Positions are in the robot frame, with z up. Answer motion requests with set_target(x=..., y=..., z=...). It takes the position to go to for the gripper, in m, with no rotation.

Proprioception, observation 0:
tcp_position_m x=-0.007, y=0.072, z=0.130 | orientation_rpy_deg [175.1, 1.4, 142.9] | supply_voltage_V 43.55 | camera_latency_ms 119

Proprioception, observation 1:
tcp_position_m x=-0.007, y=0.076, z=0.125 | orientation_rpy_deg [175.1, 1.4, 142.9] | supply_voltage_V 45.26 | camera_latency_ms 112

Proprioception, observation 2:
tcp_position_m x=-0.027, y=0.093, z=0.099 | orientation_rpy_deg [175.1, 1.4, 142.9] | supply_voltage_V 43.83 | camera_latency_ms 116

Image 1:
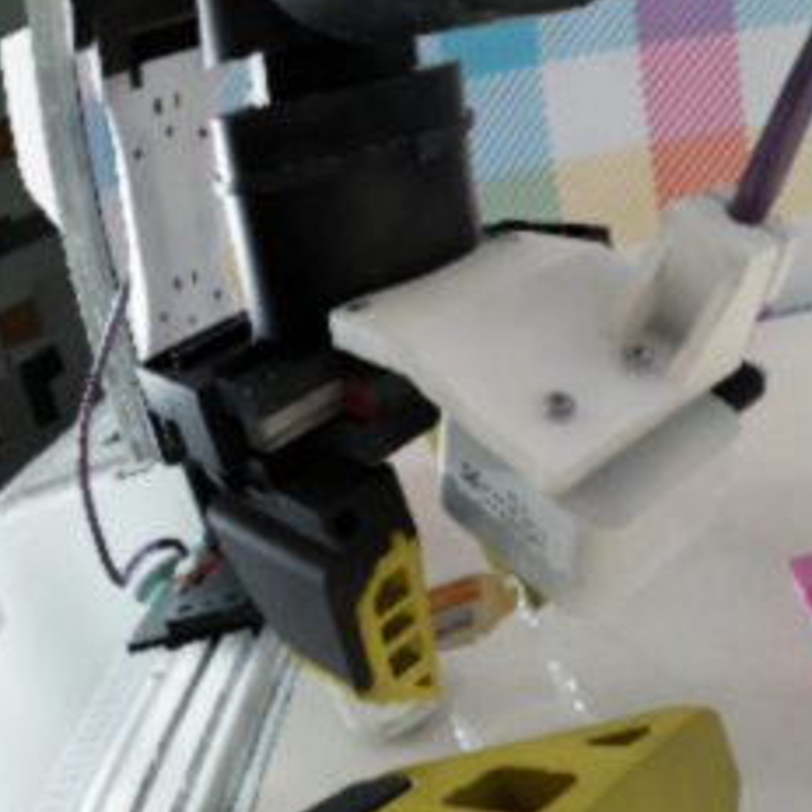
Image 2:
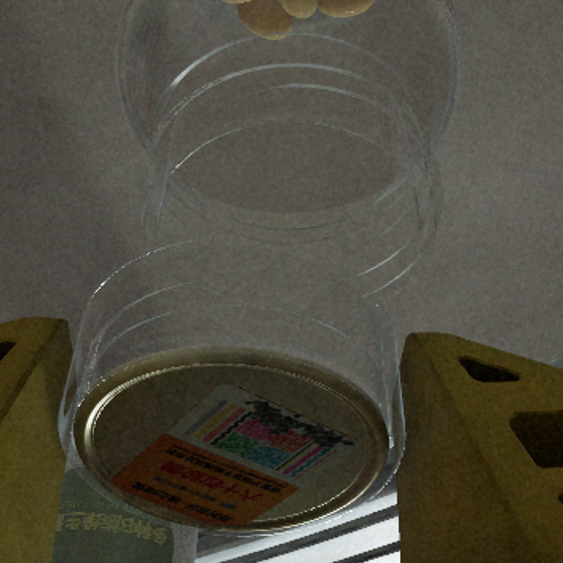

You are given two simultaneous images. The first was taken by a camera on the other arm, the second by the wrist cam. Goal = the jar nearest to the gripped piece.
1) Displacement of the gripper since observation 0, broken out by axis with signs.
x=-0.020, y=0.021, z=-0.031

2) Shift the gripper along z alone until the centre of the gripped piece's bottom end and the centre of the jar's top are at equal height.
set_target(x=-0.027, y=0.093, z=0.095)
